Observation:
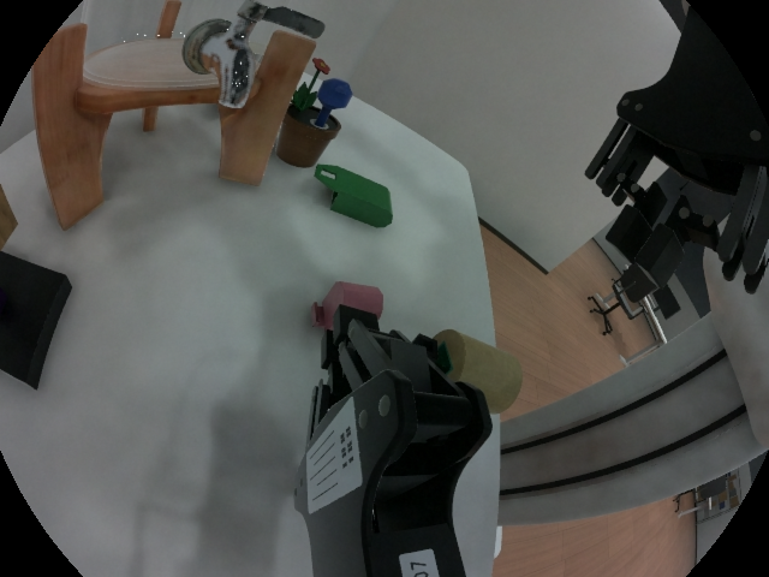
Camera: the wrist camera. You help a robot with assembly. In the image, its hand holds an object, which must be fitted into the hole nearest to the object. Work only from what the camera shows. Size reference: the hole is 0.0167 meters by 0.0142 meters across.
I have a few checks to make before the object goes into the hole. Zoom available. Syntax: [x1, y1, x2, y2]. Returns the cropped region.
[380, 300, 510, 430]
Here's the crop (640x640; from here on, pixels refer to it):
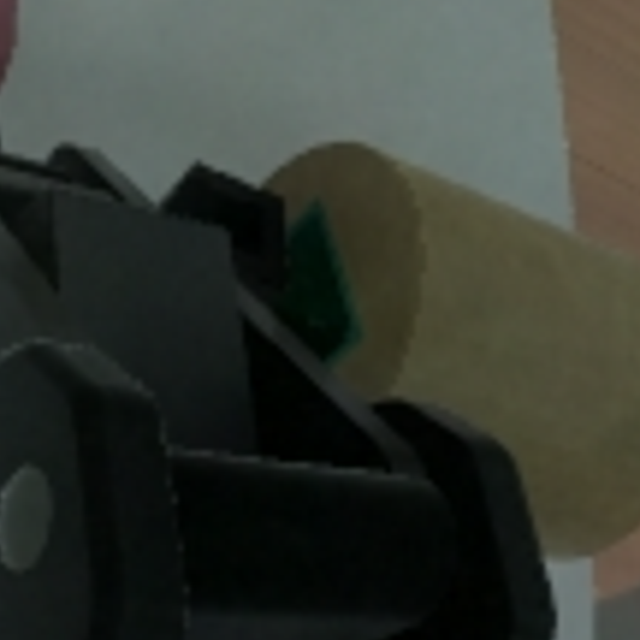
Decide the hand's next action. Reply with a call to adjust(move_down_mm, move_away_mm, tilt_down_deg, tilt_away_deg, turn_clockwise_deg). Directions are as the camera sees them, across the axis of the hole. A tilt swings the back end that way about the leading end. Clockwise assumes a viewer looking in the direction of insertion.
adjust(3.2, -4.5, 2, -8, -7)
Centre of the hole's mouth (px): (290, 314)
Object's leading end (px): (261, 270)
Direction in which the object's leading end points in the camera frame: [0.89, 0.41, 0.20]
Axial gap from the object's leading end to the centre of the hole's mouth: 0.002 m
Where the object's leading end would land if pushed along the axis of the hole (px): (278, 276)
